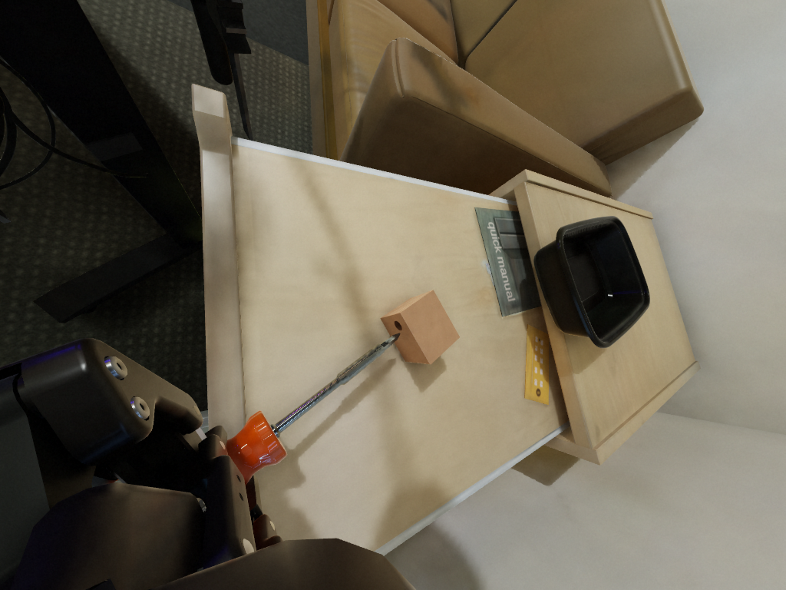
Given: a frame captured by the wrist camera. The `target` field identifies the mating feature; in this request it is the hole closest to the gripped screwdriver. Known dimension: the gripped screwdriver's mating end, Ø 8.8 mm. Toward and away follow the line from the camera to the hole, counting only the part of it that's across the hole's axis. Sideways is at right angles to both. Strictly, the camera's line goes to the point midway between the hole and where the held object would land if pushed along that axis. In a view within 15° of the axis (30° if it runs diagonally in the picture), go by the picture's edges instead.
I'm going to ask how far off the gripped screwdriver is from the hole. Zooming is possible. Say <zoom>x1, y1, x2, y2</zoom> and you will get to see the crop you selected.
<zoom>360, 290, 460, 390</zoom>
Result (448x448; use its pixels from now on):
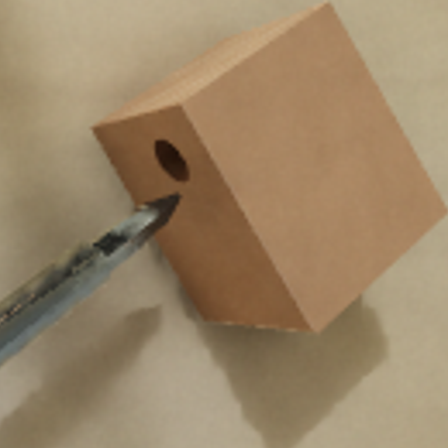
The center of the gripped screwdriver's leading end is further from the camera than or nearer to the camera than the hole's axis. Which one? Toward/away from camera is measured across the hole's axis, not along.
nearer
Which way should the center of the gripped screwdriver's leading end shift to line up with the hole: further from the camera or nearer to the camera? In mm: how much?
2.8 mm further
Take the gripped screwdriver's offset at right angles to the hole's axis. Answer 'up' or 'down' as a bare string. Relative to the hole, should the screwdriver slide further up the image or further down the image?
up
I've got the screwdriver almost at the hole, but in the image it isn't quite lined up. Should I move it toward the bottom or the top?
top
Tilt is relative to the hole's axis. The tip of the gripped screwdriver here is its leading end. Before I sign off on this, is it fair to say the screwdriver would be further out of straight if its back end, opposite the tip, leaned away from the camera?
No
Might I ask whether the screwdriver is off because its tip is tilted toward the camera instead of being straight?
No
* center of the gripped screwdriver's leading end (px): (178, 195)
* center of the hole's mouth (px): (171, 160)
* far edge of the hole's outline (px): (162, 167)
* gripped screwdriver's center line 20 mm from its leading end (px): (102, 254)
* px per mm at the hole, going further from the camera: 2.3
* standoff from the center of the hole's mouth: 4.4 mm
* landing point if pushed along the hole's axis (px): (195, 183)
